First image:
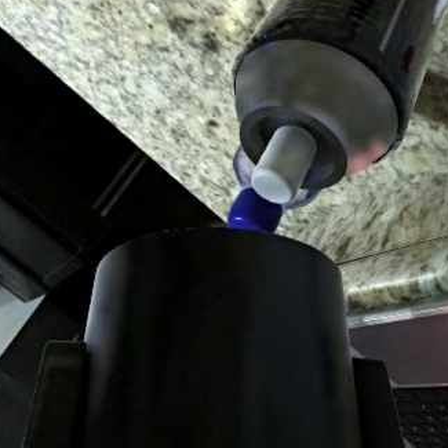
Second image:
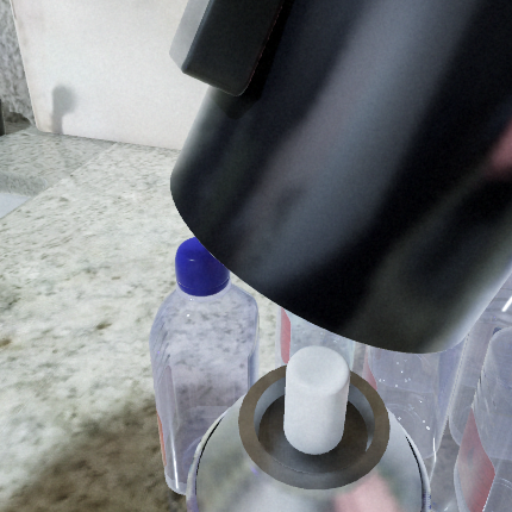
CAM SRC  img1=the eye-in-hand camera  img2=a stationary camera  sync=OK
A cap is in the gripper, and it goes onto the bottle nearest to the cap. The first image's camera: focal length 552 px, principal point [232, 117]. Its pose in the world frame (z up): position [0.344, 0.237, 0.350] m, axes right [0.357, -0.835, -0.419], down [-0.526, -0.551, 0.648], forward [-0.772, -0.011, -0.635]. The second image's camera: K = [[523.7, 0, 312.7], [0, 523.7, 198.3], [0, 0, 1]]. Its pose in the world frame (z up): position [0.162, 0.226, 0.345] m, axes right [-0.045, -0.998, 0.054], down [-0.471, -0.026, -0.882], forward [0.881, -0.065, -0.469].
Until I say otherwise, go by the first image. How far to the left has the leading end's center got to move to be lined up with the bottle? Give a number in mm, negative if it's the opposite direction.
-0.5

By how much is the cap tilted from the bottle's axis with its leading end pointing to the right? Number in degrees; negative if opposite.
-24

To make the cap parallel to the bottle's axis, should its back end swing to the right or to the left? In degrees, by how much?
Left, 24°
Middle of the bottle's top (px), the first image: [271, 189]
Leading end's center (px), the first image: [219, 285]
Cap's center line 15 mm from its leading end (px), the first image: [217, 359]
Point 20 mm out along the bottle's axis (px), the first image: [237, 255]
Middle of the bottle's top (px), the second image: [318, 365]
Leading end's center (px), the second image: [325, 235]
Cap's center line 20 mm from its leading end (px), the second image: [387, 126]
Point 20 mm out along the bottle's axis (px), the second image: [325, 278]
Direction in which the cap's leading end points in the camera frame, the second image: [-0.45, 0.83, 0.33]
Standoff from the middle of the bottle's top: 28.3 mm
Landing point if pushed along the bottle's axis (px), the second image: [315, 364]
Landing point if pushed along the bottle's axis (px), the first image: [269, 187]
